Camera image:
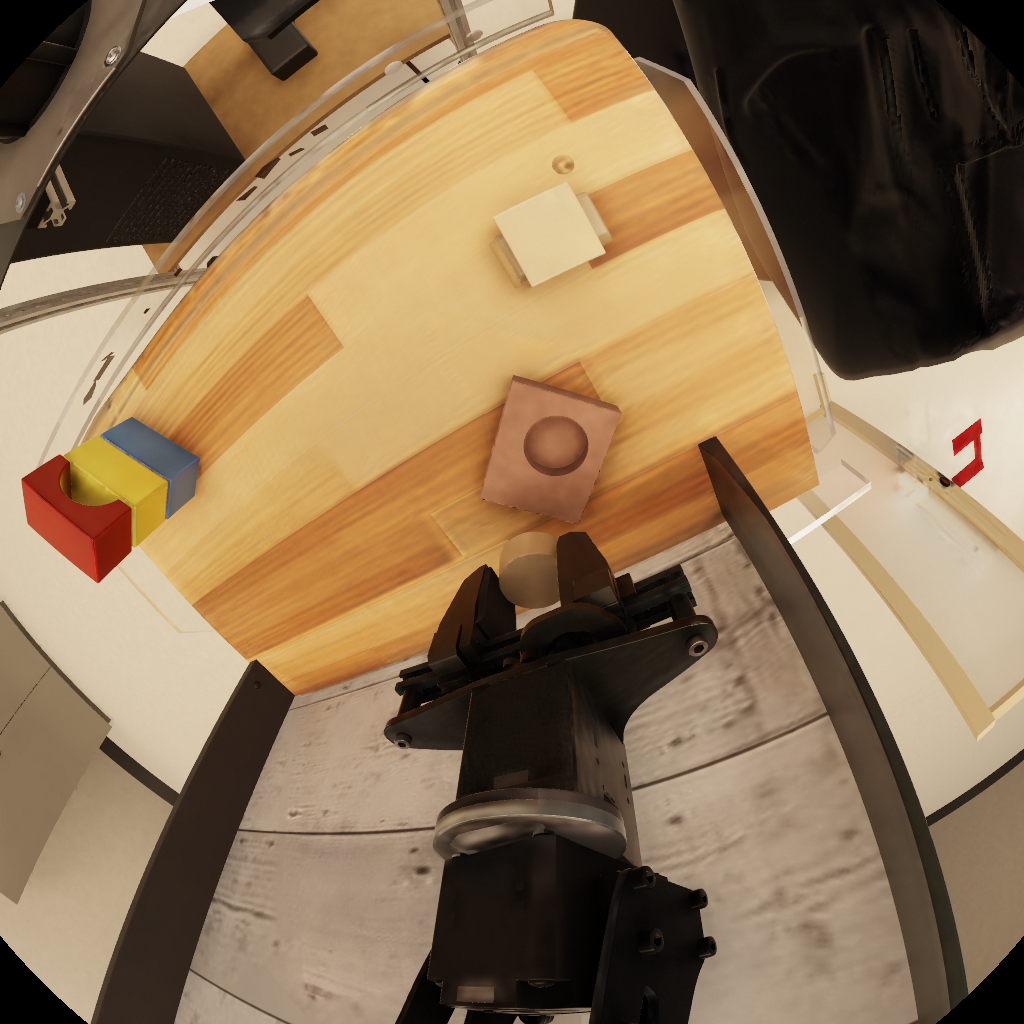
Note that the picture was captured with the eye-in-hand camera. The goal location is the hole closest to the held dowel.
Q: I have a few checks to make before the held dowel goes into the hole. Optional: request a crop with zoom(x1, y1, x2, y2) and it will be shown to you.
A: zoom(430, 340, 700, 610)
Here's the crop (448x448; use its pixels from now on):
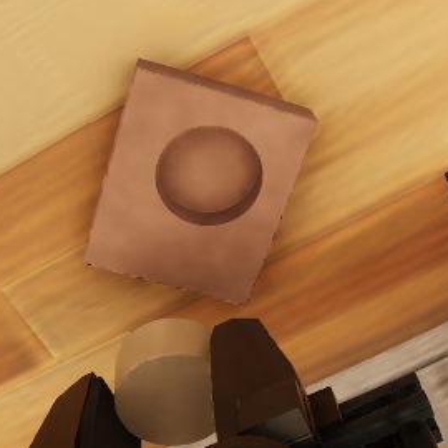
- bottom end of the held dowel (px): (172, 364)
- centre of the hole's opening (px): (209, 176)
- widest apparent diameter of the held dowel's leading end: 113 px
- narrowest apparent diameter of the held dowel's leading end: 90 px
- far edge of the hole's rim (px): (210, 225)
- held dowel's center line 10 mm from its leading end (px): (173, 390)
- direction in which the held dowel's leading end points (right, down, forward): [-0.01, -0.51, 0.86]
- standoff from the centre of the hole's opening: 33.9 mm
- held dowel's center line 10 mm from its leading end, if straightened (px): (171, 389)
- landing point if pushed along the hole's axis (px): (172, 292)

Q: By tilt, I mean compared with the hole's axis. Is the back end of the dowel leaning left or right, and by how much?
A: Right, 3°

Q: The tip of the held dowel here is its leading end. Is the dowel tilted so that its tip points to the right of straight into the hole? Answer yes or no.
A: no

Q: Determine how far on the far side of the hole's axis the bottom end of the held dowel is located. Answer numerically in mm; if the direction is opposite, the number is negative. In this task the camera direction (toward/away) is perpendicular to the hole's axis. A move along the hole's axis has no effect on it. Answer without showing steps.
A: 33.6

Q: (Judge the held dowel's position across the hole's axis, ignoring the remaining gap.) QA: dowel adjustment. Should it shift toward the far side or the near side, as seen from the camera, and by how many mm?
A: Near side, 33.6 mm

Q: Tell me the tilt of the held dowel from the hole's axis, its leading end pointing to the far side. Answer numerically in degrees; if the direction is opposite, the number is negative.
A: -2
